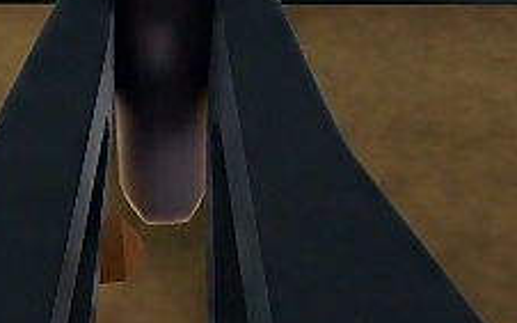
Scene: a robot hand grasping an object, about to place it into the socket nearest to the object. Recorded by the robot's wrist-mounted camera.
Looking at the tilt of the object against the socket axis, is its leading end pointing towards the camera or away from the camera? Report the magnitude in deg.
0 degrees
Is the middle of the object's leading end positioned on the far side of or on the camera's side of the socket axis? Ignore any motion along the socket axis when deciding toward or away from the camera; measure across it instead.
camera's side
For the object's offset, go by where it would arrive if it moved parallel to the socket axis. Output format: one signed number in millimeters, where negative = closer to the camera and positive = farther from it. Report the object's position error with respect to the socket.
-0.9
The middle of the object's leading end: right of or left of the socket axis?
right
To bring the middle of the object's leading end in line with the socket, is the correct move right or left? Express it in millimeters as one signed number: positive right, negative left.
-8.0
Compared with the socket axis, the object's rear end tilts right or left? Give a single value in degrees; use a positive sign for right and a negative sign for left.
0
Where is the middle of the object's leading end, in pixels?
(165, 199)
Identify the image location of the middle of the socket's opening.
(100, 249)
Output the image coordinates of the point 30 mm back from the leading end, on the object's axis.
(164, 21)
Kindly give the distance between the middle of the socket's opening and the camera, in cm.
15.8 cm
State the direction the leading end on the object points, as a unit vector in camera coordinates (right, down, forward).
[-0.03, 0.61, 0.79]
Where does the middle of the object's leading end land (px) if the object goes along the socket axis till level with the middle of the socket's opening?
(166, 251)
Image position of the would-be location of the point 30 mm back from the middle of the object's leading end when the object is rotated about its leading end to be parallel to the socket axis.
(161, 20)
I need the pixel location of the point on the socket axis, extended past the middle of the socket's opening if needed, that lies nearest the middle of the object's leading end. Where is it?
(95, 197)
